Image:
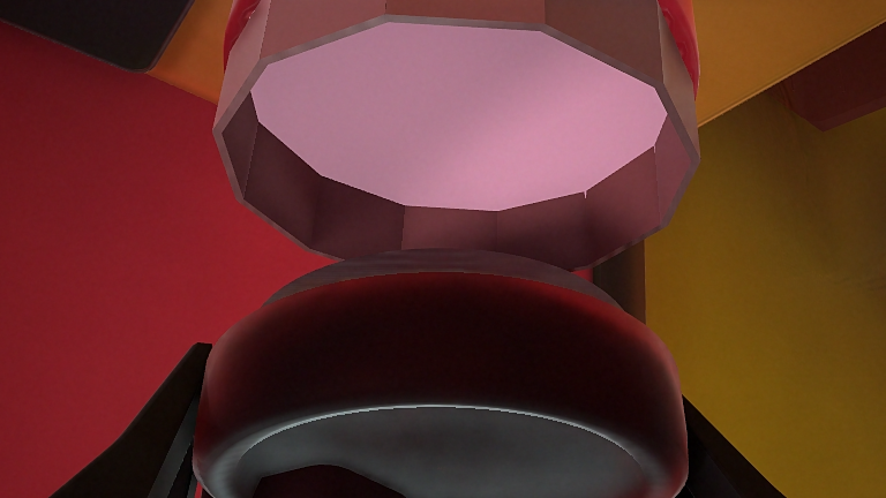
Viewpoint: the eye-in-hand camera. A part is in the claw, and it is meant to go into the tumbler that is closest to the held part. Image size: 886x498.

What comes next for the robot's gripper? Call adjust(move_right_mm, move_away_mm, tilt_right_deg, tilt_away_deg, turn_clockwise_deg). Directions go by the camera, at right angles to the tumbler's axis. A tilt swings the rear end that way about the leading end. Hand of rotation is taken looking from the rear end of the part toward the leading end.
adjust(0.6, -33.3, -1, 5, 0)
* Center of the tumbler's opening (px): (454,180)
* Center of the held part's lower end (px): (441,354)
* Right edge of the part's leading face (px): (633,359)
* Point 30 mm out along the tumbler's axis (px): (445,350)
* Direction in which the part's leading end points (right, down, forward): [0.02, -0.83, 0.56]
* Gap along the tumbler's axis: 17.4 mm
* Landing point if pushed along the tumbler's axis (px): (446,271)
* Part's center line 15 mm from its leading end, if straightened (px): (437,431)
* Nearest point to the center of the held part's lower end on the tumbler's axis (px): (449,275)
